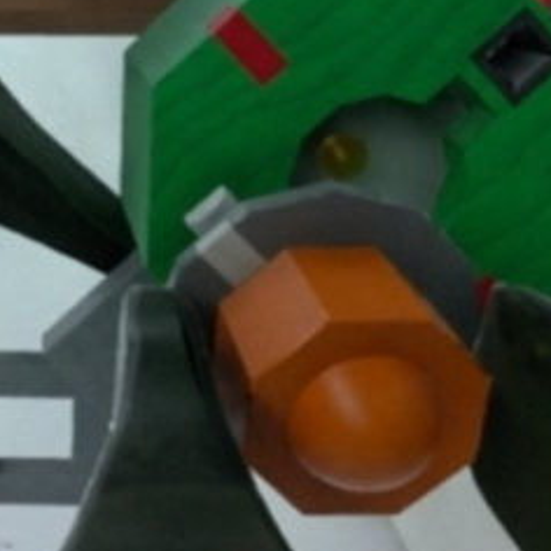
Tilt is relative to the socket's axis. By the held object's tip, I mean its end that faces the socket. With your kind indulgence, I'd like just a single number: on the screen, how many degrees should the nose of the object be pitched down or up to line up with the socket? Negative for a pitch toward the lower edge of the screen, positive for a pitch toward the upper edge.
-9°

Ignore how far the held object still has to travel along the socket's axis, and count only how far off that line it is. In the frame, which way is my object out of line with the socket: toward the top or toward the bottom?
bottom

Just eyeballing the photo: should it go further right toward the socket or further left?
It should go further right.

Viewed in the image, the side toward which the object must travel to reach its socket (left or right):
Right

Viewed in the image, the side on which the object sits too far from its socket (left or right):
Left
